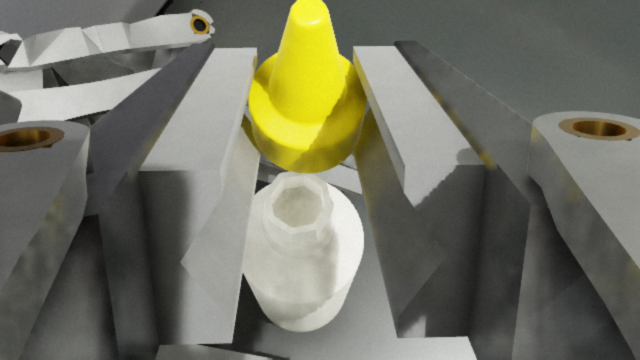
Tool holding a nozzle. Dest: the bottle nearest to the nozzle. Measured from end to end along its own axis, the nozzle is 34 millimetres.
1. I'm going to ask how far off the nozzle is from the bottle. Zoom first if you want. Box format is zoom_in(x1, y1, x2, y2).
zoom_in(150, 0, 480, 330)
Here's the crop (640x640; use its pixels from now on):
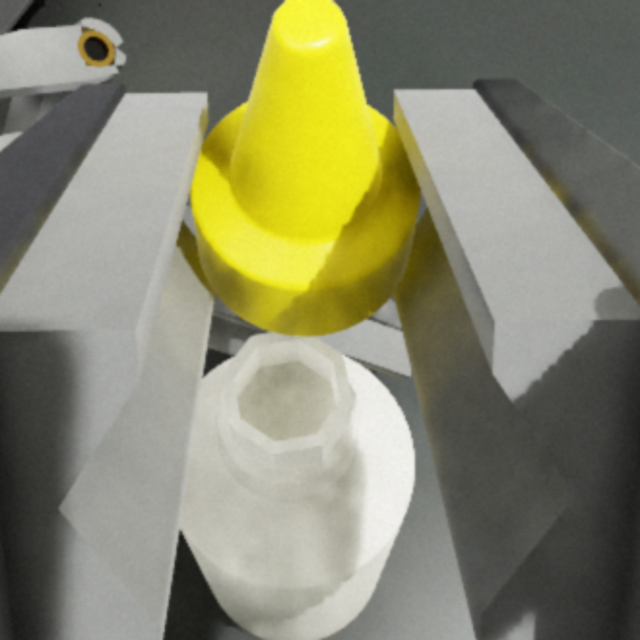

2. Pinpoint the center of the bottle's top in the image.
(286, 389)

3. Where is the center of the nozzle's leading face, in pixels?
(304, 242)

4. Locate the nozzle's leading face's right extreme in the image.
(410, 242)

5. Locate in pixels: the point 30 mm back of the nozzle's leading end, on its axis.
(308, 53)

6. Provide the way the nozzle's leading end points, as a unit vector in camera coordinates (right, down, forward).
[-0.03, 0.38, 0.92]

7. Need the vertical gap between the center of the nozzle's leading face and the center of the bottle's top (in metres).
0.0297 m

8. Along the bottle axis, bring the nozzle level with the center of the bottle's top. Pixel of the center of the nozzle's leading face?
(303, 340)

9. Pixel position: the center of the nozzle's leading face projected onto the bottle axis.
(283, 301)

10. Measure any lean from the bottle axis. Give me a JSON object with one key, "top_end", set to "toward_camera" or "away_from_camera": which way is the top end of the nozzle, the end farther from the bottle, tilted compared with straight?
{"top_end": "away_from_camera"}

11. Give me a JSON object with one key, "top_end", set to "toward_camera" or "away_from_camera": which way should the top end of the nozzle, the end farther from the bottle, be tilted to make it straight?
{"top_end": "toward_camera"}

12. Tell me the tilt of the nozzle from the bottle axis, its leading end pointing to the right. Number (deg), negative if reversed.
-0.4

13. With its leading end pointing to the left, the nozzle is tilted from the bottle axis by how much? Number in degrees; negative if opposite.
+0.4

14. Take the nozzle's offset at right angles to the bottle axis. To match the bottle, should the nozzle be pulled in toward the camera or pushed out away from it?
Pulled in

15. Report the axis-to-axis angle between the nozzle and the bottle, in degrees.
4.6 degrees
